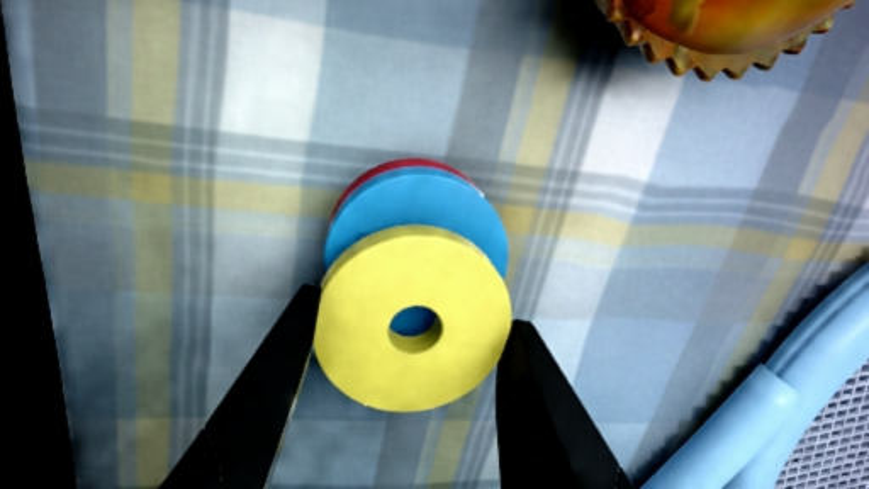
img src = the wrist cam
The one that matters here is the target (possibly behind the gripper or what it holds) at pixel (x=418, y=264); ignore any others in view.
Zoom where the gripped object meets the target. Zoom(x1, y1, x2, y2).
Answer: zoom(210, 69, 630, 489)
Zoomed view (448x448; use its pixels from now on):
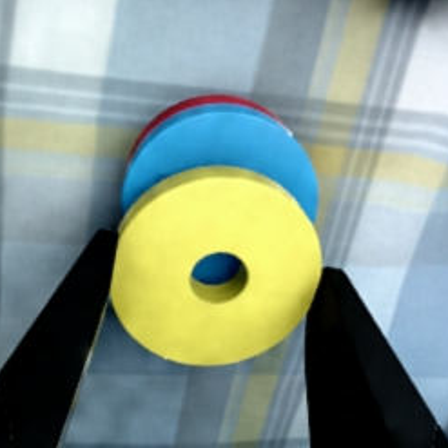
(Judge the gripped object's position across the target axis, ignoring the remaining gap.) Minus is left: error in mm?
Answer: -4.1 mm
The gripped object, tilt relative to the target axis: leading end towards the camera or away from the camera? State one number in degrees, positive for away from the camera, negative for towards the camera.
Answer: 2
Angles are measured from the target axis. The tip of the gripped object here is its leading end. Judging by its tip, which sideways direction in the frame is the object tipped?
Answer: Left
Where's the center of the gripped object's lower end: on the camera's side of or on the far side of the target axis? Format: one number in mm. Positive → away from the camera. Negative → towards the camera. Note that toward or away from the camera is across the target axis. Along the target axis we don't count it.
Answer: 9.3
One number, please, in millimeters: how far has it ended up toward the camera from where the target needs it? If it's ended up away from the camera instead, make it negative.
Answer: -9.3 mm
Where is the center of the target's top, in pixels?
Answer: (222, 208)
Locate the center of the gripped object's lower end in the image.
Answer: (214, 260)
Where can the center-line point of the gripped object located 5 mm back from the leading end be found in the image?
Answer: (217, 272)
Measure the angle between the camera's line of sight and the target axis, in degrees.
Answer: 26°
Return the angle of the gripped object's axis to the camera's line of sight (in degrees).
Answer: 30°
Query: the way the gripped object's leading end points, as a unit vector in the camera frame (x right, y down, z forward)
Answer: [-0.17, -0.35, 0.92]
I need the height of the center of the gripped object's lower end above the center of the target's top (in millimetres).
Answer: 5.4 mm
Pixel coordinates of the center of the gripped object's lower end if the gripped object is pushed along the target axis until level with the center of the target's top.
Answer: (212, 248)
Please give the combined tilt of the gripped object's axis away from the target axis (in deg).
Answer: 3°
